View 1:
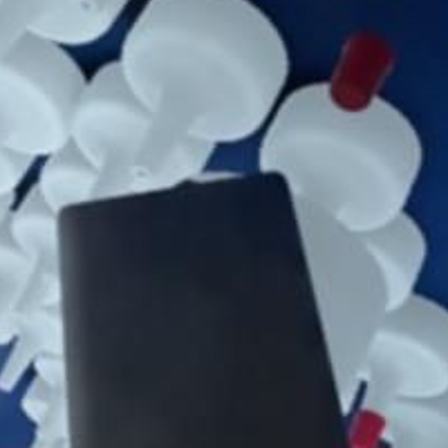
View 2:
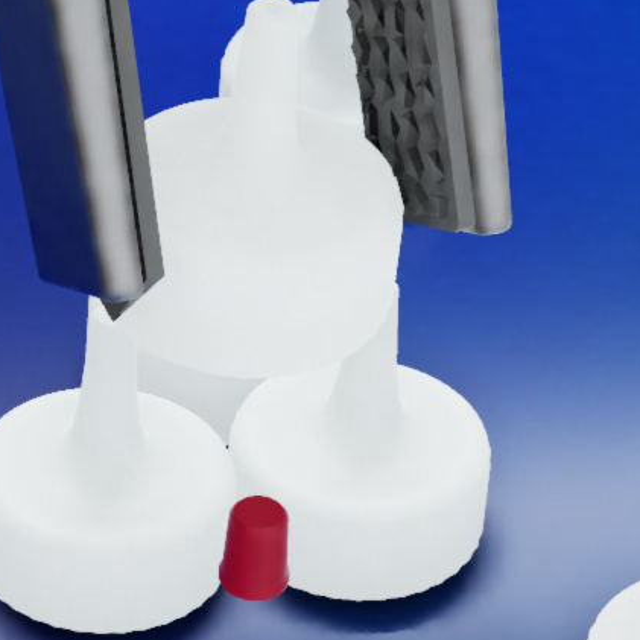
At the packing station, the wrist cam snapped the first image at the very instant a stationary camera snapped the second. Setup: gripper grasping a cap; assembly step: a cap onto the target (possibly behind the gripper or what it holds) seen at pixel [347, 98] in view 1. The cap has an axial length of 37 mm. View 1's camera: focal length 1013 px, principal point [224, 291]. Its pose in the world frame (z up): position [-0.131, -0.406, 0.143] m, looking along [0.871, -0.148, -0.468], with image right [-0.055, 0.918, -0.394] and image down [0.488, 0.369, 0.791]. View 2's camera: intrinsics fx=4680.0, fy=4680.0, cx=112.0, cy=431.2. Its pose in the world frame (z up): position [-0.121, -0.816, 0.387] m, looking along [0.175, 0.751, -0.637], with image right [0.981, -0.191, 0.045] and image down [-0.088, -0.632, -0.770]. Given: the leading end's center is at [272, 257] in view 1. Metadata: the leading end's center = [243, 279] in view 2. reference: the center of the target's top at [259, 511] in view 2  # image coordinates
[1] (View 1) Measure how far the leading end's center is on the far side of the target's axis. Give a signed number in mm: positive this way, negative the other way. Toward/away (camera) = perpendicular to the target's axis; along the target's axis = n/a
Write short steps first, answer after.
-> View 1: leading end at [272, 257], target at [347, 98]
View 2: leading end at [243, 279], target at [259, 511]
Let g be the gap along the axis, d the offset away from view 1's camera, and s the offset to the right in view 1
s ≈ 0.1 mm
In view 1 it looks 22.9 mm out along the axis: 0.76 g + 0.65 d = 22.9
In view 2 it looks -4.0 mm across the axis (right is positive): 0.99 d - 0.13 s = -4.0
Solving: g = 33.6 mm, d = -4.0 mm
So: -4.0
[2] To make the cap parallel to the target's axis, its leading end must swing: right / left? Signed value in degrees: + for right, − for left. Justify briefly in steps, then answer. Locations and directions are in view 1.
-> Leading end at [272, 257]
10 mm back along its center line: [240, 316]
If it were straight, that would be at [243, 317]
The difference has a component of 3.8 px left
At about 7.78 px/mm, that's 3.8 / 7.78 = 0.5 mm
Its back end leans asin(0.5 / 10) = 3° that way, so its leading end points right
So: -3
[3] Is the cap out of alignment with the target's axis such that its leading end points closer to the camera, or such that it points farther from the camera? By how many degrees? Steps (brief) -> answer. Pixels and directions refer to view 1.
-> Leading end at [272, 257]
10 mm back along its center line: [240, 316]
If it were straight, that would be at [243, 317]
The difference has a component of 0.7 px farther from the camera
At about 3.54 px/mm, that's 0.7 / 3.54 = 0.2 mm
Its back end leans asin(0.2 / 10) = 1° that way, so its leading end points closer to the camera
So: closer, 1°
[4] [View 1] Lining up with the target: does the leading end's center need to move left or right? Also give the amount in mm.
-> left, 0.1 mm
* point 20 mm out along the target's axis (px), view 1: [300, 196]
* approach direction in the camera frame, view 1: [0.39, -0.79, 0.47]
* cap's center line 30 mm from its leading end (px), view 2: [267, 63]
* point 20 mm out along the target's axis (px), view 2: [271, 376]
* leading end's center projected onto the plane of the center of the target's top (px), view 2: [224, 511]
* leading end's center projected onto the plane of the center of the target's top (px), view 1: [356, 82]
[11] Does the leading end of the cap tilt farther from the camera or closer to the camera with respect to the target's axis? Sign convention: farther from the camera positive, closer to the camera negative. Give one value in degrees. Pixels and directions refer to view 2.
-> 3
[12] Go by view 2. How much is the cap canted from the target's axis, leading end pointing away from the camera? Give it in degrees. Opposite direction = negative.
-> 3
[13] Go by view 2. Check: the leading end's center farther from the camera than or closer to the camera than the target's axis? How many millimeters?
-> closer, 0.4 mm
